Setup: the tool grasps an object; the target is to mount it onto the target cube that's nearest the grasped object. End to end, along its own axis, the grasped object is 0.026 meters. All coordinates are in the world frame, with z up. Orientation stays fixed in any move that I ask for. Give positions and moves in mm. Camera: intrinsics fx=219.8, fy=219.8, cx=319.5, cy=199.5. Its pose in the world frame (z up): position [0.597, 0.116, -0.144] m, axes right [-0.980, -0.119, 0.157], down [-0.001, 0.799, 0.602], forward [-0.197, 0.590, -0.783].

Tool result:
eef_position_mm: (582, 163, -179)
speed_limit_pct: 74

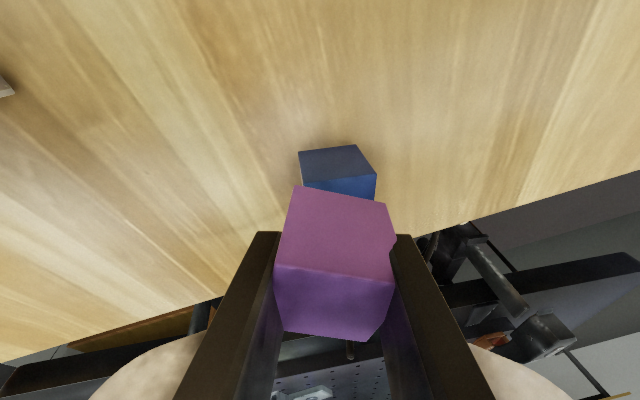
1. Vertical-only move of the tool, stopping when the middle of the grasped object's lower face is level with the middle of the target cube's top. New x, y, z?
(582, 163, -193)
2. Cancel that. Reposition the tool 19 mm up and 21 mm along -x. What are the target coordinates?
(561, 163, -160)
